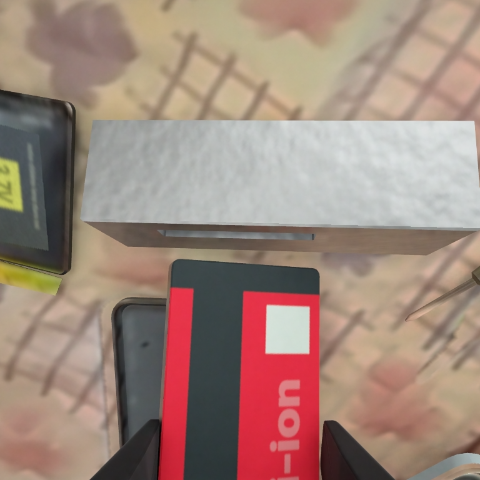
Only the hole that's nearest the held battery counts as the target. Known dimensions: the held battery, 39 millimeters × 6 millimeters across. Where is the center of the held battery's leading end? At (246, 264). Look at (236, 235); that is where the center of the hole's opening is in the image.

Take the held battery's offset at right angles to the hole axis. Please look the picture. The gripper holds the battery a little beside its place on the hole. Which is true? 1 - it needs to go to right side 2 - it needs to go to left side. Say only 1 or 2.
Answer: 2
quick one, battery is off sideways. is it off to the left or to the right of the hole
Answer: to the right
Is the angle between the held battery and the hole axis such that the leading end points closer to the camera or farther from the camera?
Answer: closer
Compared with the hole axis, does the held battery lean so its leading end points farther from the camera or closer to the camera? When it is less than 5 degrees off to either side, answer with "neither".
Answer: neither
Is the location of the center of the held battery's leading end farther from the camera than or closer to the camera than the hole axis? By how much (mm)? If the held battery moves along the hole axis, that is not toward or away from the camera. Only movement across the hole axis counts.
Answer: closer, 0.8 mm
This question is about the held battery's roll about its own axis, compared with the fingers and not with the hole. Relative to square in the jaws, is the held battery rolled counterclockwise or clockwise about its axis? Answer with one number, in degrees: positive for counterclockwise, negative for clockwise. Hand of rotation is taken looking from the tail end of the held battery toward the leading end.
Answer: -17
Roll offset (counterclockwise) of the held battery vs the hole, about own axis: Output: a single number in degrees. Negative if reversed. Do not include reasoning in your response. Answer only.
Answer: -22
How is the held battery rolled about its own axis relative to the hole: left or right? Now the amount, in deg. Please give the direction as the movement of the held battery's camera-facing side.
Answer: right, 22 degrees
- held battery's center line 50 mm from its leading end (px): (239, 474)
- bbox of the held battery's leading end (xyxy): [169, 258, 320, 270]
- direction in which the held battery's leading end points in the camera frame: [0.03, -0.99, 0.17]
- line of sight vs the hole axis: 77 degrees
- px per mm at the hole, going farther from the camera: 0.8
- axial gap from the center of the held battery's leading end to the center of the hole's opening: 7.8 mm
